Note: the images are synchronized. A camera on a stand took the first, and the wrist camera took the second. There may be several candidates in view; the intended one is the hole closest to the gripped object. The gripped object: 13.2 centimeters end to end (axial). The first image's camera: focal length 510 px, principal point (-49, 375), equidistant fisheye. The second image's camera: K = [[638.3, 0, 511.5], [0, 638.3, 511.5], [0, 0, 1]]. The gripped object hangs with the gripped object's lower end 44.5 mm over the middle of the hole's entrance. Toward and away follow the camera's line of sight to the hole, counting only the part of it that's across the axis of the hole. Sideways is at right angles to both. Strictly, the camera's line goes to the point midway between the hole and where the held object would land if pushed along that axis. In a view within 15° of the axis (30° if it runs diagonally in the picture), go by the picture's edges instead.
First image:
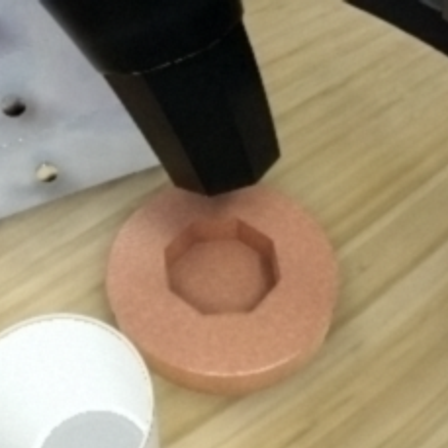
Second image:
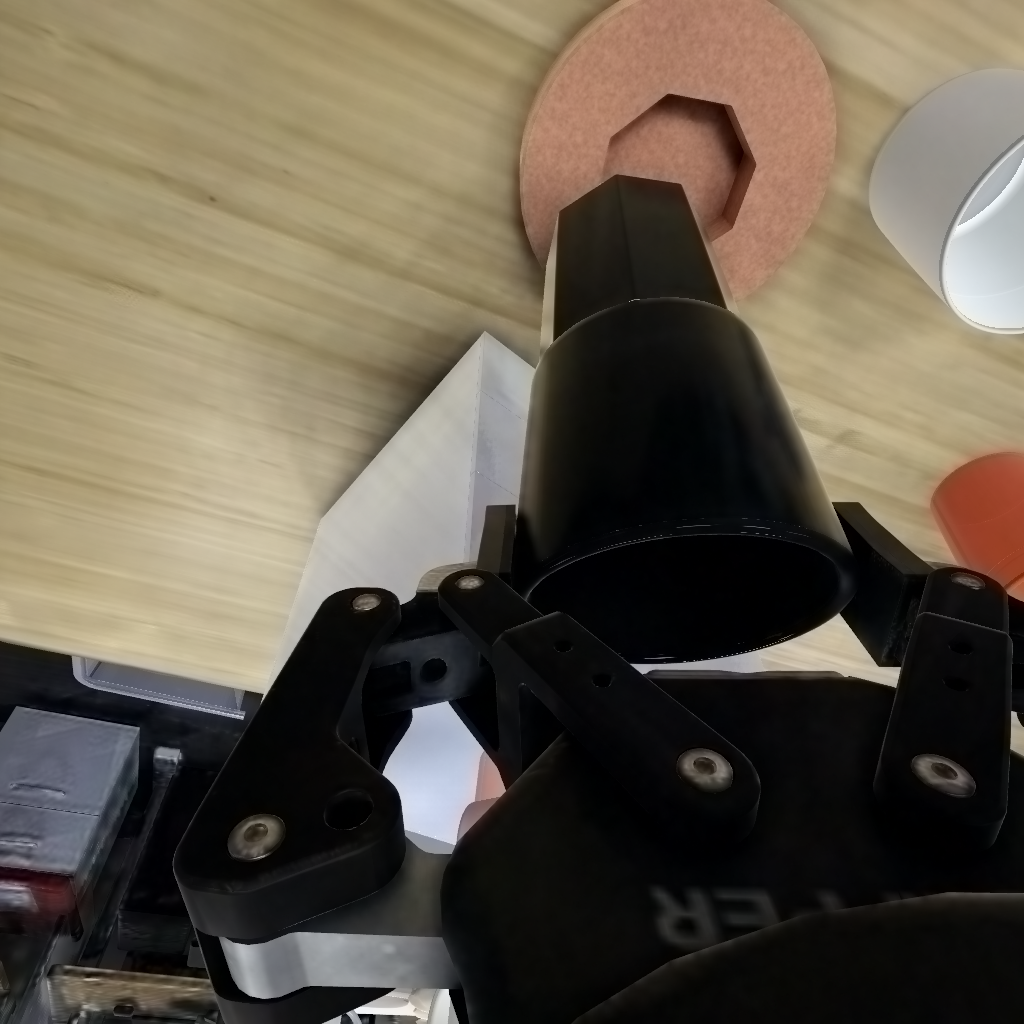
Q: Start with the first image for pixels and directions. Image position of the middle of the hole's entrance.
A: (221, 263)
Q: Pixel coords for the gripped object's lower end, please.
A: (224, 159)
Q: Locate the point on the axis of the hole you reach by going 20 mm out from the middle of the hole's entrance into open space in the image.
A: (219, 236)
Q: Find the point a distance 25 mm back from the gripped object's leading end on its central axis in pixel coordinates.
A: (204, 112)
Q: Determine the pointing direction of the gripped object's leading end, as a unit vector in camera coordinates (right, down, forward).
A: [0.61, 0.54, 0.58]
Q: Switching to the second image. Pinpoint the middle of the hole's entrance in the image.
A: (674, 185)
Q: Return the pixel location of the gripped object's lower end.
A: (624, 248)
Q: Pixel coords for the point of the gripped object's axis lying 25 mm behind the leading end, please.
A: (631, 298)
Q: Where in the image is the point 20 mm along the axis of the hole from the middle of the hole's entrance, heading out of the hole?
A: (684, 201)
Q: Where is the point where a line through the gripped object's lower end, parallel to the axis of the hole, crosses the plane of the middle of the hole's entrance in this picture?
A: (609, 206)
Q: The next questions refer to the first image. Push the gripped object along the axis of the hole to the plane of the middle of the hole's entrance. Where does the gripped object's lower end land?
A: (230, 224)
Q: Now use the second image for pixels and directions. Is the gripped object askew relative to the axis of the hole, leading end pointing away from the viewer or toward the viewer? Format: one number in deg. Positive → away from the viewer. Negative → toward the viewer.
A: -13.4
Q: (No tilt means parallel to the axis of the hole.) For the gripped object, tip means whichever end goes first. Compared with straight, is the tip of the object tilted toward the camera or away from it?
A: The tip is tilted 13.4° toward the camera.
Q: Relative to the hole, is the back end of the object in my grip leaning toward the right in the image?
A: No
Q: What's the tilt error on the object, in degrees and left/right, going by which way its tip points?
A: 8.6° right
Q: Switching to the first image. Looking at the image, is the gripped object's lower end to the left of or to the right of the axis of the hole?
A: Right
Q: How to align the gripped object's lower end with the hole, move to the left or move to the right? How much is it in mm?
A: 6.0 mm left
